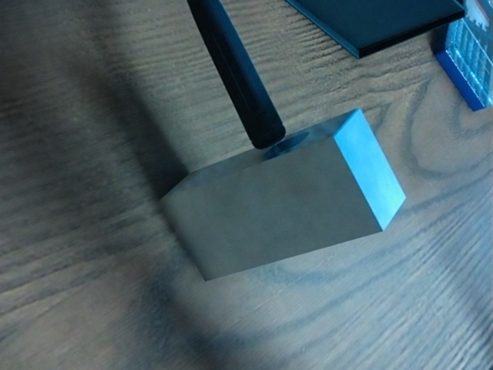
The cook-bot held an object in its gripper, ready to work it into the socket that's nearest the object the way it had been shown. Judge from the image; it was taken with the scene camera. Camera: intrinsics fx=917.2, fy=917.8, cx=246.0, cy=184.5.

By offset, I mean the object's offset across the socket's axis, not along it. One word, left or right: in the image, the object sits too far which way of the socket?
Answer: left
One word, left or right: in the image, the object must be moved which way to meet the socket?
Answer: right
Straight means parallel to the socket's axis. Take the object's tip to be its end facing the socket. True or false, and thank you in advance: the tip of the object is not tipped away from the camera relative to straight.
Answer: True
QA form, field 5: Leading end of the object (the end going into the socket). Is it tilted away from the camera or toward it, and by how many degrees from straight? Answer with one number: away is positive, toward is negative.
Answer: -20.5°
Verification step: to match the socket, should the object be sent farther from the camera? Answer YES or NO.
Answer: NO
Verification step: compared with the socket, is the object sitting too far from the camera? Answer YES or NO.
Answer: YES
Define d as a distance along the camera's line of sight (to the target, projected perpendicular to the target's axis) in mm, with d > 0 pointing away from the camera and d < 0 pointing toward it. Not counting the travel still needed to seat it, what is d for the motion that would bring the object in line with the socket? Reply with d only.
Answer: -3.3
